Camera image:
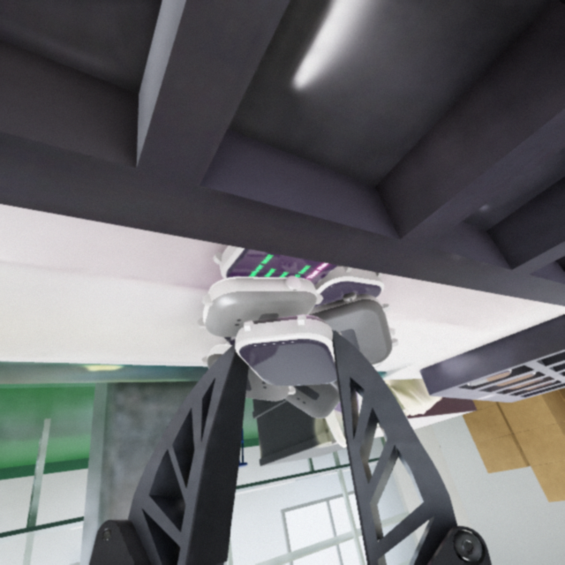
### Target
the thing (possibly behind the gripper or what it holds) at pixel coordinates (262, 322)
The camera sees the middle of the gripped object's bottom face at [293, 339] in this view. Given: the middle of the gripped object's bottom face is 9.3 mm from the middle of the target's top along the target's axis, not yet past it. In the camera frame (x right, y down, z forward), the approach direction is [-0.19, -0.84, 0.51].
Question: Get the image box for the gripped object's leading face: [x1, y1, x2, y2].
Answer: [236, 309, 341, 362]
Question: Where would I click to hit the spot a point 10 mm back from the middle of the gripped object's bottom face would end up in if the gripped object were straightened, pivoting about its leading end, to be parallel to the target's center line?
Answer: [298, 363]
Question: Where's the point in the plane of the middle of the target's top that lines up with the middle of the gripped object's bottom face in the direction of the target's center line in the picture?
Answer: [288, 319]
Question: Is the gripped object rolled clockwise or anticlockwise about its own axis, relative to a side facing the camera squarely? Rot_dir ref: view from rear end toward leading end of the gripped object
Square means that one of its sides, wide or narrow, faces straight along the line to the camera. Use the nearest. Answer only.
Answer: Anticlockwise
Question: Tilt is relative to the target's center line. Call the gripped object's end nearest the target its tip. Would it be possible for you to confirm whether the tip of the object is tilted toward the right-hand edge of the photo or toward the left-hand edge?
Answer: It is tilted toward the right-hand edge.
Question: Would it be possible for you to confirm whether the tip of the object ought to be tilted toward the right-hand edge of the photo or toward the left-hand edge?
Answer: It ought to be tilted toward the left-hand edge.
